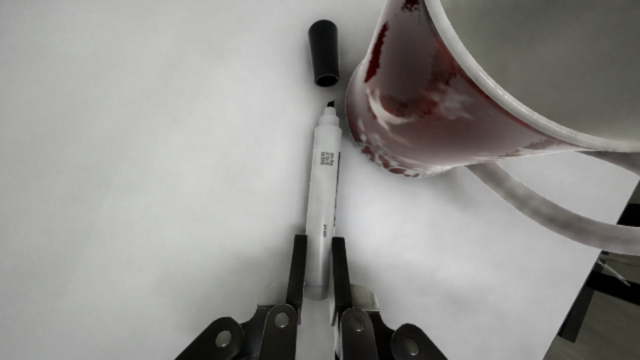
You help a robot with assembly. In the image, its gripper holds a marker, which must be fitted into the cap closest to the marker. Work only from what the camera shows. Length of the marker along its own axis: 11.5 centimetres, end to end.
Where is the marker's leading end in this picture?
[331, 101]

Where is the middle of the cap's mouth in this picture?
[327, 81]

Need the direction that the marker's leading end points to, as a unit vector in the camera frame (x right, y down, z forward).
[0.08, -0.99, 0.13]

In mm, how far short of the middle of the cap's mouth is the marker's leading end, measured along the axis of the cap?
12 mm

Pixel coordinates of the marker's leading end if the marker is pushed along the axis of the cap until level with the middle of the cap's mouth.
[330, 82]

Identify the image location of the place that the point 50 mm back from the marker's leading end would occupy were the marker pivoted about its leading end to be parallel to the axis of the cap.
[337, 179]

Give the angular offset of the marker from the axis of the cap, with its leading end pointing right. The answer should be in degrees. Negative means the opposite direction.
8.4

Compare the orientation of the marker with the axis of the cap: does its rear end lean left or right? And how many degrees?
Left, 8.4°

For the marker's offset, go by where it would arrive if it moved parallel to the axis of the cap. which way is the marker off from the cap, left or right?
right

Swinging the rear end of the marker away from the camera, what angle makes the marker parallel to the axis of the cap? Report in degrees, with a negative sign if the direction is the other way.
6.3

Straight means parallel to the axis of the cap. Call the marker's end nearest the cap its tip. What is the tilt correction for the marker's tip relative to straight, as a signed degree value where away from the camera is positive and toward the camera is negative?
-6.3°

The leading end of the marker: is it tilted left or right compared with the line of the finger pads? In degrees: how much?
Right, 1.3°
